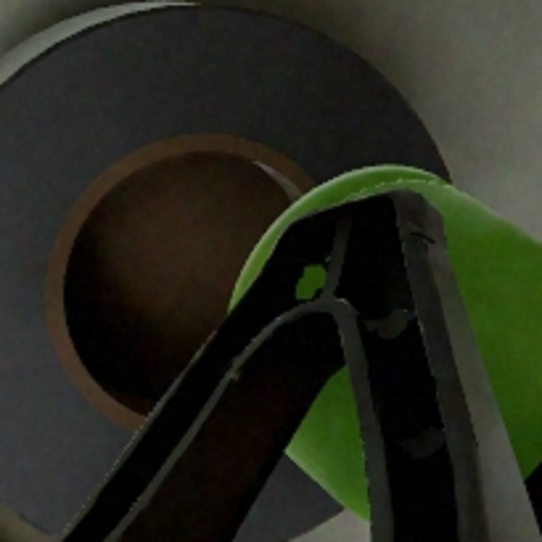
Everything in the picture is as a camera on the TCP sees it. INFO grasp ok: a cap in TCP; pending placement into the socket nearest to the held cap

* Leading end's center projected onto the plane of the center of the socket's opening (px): [265, 251]
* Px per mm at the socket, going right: 8.5

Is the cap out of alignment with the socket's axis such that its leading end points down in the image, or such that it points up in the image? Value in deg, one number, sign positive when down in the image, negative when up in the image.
-14

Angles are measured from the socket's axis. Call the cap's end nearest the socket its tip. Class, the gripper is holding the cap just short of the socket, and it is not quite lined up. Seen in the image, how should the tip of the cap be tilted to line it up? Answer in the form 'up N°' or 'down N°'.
down 14°
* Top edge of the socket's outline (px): [201, 151]

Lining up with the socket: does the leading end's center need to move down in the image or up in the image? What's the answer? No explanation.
Down
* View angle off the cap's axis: 41°
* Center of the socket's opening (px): [203, 289]
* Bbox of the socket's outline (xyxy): [64, 151, 335, 425]
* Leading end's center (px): [359, 308]

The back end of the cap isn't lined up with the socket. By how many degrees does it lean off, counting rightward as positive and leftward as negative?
+14°

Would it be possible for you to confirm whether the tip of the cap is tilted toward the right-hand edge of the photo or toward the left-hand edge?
It is tilted toward the left-hand edge.
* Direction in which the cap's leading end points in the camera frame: [-0.53, -0.31, 0.79]
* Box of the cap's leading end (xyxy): [222, 163, 484, 445]
